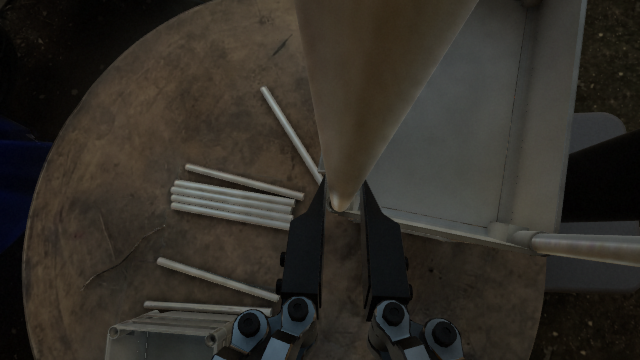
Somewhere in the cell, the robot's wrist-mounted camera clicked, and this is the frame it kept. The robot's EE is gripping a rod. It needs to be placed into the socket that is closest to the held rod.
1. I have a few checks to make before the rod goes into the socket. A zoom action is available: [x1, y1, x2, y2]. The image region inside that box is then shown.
[300, 150, 400, 250]
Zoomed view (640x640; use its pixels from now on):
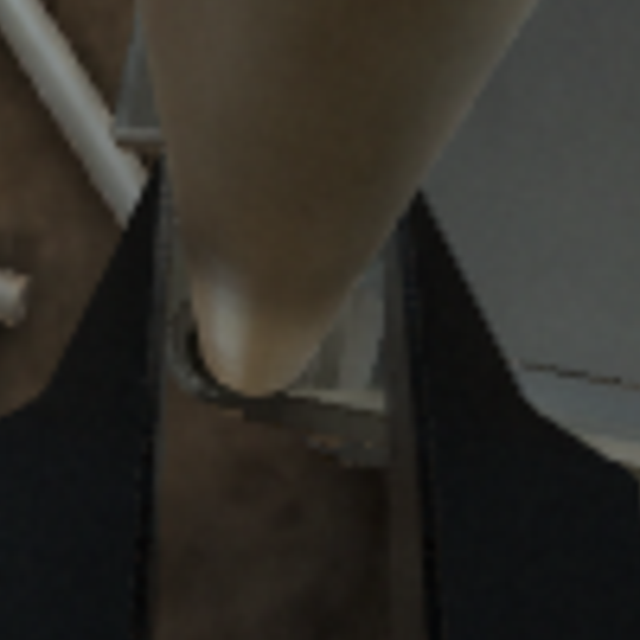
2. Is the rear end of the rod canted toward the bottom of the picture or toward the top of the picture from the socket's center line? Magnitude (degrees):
0°
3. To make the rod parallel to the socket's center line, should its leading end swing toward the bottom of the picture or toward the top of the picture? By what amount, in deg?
0°
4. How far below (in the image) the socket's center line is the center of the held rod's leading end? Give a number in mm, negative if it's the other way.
0.4
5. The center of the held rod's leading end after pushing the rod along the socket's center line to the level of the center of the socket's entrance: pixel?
x=258, y=338
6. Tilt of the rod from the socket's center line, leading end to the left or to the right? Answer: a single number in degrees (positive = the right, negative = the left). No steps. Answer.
-6
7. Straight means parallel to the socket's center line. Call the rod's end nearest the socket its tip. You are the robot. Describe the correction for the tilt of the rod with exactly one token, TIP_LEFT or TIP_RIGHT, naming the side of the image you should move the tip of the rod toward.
TIP_RIGHT
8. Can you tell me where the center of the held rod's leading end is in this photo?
x=256, y=337
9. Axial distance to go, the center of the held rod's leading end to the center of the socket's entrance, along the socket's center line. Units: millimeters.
Unclear from nearly end-on: about 0 to 5 mm. A look from the side would help.
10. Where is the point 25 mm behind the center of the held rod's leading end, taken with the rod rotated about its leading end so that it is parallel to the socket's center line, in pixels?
x=237, y=320
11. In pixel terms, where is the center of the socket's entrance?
x=232, y=335
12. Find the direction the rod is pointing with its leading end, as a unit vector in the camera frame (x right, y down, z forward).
[0.05, 0.14, 0.99]
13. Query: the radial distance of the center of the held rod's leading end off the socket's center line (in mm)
3.3 mm
